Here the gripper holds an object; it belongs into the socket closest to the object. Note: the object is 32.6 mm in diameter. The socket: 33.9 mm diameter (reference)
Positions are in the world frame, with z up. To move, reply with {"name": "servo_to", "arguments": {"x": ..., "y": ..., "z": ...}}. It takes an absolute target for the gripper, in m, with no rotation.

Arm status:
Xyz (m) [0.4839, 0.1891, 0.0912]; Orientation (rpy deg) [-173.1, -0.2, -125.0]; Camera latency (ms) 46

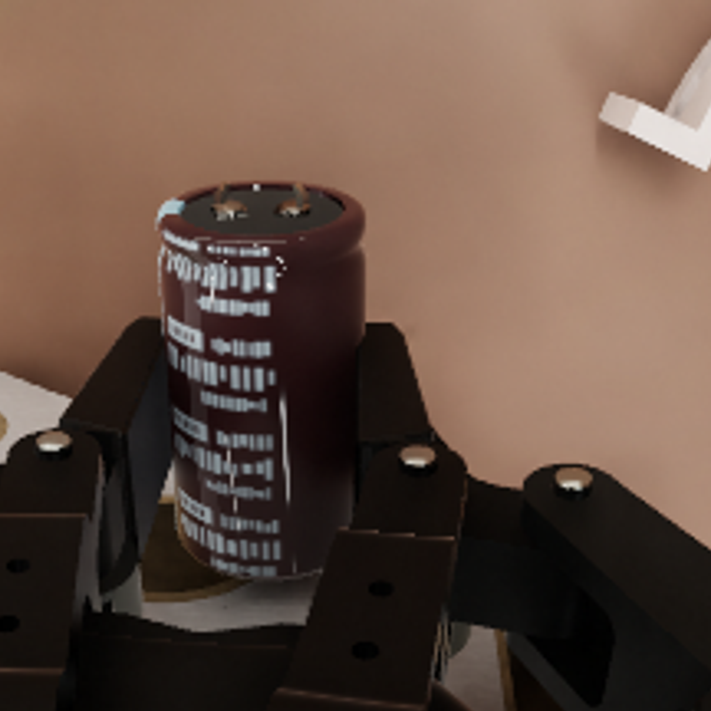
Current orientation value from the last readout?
[-173.1, -0.2, -125.0]
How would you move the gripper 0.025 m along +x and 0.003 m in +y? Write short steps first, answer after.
Now at [0.4839, 0.1891, 0.0912]
Move by [0.0250, 0.0030, 0.0000]
x: 0.4839 + 0.0250 = 0.5089
y: 0.1891 + 0.0030 = 0.1921
z: 0.0912 + 0.0000 = 0.0912
Final answer: {"name": "servo_to", "arguments": {"x": 0.5089, "y": 0.1921, "z": 0.0912}}
